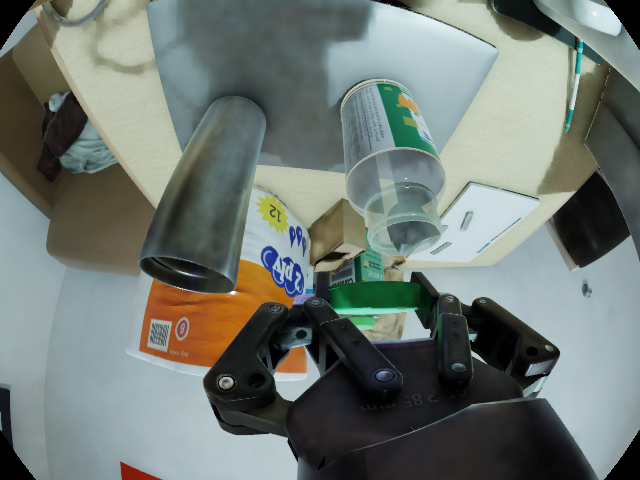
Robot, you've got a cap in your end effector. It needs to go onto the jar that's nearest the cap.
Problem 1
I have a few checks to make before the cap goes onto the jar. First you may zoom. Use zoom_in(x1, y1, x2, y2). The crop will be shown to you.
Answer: zoom_in(250, 150, 480, 380)
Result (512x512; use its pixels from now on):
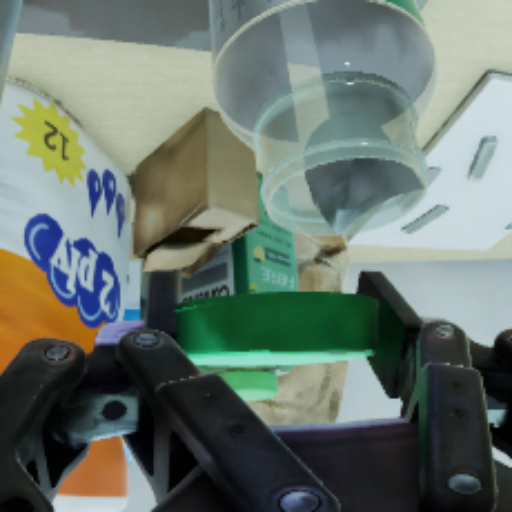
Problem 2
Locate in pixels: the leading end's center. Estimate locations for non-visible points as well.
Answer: (273, 310)
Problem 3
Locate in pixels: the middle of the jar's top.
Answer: (347, 201)
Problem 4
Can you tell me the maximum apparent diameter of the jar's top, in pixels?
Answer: 163 px
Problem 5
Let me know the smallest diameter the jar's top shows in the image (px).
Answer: 77 px
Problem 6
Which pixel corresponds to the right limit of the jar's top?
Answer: (427, 191)
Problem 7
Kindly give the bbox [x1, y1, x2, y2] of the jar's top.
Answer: [265, 155, 427, 236]
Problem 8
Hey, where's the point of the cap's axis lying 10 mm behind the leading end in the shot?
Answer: (273, 346)
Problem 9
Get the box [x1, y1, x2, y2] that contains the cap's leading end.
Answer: [167, 291, 378, 324]
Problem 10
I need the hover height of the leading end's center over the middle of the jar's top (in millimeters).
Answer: 34.4 mm
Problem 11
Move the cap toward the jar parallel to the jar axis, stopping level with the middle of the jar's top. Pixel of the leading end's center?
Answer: (265, 202)
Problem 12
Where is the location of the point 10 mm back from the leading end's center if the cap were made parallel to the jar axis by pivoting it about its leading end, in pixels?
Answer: (274, 345)
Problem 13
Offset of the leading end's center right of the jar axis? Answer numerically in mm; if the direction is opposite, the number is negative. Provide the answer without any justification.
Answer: -25.2
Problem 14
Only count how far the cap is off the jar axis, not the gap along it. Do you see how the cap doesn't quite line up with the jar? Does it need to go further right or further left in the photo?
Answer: It needs to go further right.
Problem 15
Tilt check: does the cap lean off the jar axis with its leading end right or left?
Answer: right
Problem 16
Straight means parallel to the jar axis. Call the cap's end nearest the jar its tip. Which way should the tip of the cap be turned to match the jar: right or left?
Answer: Left
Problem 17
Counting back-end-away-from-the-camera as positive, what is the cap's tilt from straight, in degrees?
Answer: 9 degrees
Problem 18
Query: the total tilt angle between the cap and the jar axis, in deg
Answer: 9°
